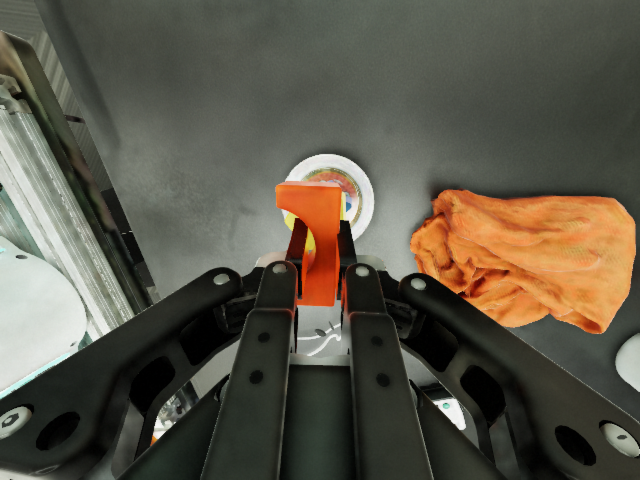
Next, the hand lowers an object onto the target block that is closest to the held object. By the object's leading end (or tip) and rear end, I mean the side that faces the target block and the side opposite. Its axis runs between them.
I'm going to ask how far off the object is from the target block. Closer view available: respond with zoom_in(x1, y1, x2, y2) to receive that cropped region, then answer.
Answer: zoom_in(240, 170, 380, 310)
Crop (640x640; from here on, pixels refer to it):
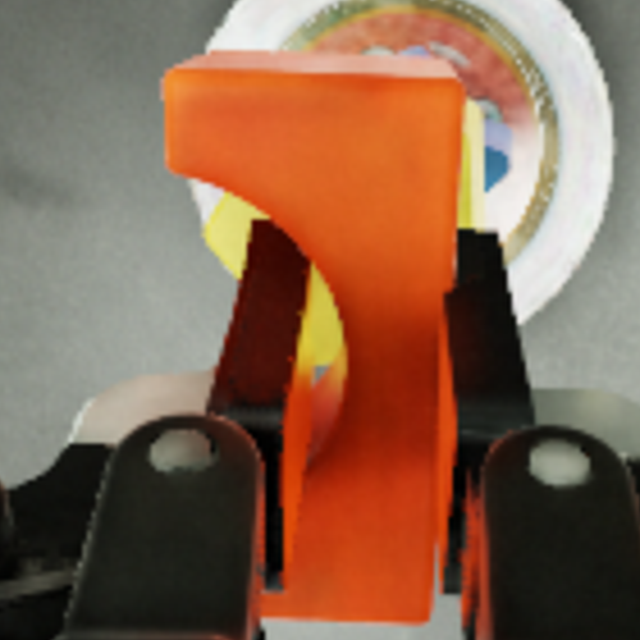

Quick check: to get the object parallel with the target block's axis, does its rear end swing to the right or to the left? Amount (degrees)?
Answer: Left, 6.5 degrees

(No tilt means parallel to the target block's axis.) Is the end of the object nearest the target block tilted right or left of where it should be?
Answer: left

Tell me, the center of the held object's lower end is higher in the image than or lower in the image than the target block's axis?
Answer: Lower

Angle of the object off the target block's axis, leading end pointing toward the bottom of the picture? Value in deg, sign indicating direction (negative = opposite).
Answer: -0.9
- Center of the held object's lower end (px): (322,292)
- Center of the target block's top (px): (345,229)
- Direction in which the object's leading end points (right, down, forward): [0.02, -0.30, 0.95]
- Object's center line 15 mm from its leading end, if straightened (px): (300,325)
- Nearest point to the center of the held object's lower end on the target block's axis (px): (329,251)
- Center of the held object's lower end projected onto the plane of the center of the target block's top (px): (339,266)
